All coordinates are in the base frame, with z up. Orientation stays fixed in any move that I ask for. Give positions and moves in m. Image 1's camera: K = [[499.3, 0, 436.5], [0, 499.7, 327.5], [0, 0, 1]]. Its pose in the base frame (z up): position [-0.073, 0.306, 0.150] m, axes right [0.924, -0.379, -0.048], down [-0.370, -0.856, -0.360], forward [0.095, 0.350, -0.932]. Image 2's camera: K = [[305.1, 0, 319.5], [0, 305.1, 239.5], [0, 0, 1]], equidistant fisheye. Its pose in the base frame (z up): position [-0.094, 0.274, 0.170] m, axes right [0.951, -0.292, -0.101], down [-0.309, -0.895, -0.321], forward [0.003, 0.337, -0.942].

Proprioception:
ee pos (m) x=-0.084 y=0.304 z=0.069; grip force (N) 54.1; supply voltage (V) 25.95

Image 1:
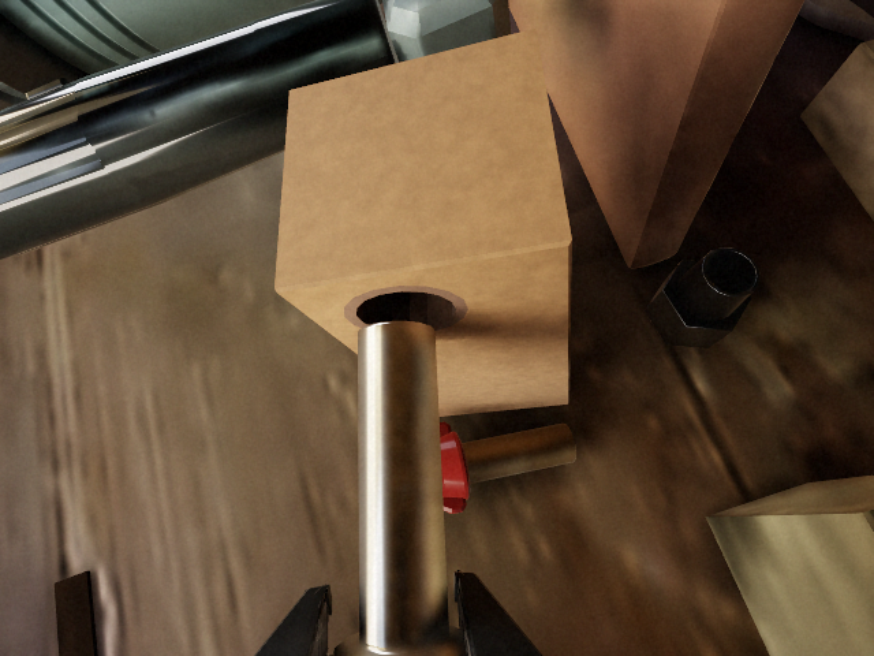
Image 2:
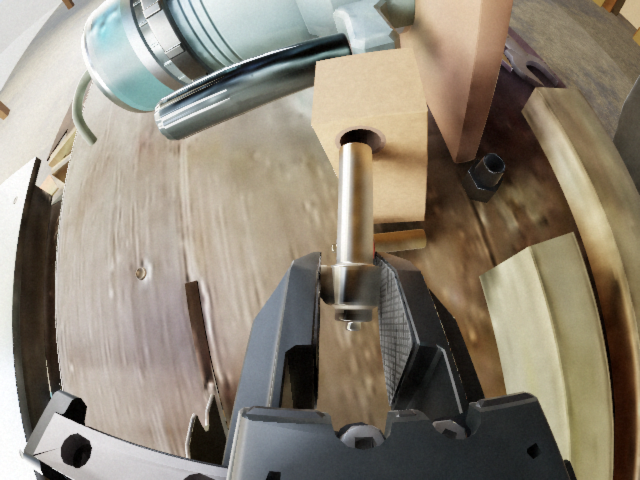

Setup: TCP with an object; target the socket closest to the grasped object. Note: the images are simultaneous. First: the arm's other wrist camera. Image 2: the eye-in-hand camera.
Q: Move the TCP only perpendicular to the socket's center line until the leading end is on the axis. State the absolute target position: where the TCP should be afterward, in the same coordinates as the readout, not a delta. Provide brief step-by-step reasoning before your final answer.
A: Now at x=-0.084 y=0.304 z=0.069
Move by x=0.002 y=-0.001 z=0.002
x: -0.084 + 0.002 = -0.082
y: 0.304 - 0.001 = 0.303
z: 0.069 + 0.002 = 0.071
So: x=-0.082 y=0.303 z=0.071
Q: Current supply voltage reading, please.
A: 25.95 V
